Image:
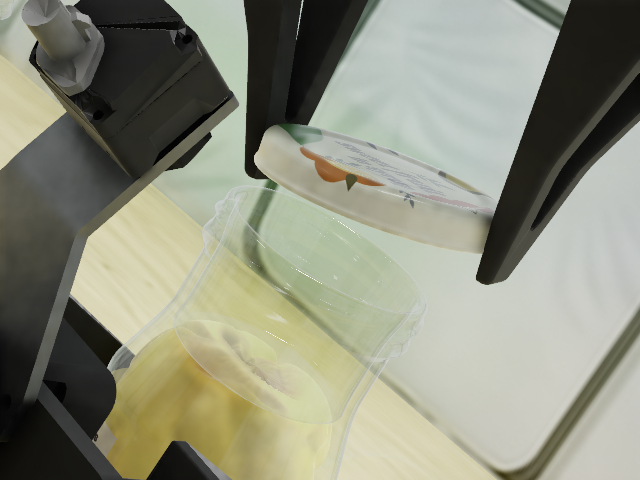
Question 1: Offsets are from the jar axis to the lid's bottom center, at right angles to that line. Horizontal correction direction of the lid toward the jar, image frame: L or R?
L
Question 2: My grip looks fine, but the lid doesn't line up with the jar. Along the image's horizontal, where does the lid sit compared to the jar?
To the right of it.
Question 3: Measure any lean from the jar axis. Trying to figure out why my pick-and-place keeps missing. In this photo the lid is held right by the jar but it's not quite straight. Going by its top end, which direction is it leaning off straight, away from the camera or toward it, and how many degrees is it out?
Away from the camera, 4°
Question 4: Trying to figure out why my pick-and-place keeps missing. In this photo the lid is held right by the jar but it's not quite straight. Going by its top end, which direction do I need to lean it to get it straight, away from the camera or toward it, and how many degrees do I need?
Toward the camera, 4°
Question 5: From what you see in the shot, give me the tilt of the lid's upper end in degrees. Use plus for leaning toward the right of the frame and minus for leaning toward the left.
-11°
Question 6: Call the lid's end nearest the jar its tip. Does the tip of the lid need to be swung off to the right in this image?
No.
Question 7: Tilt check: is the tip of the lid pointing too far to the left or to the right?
right
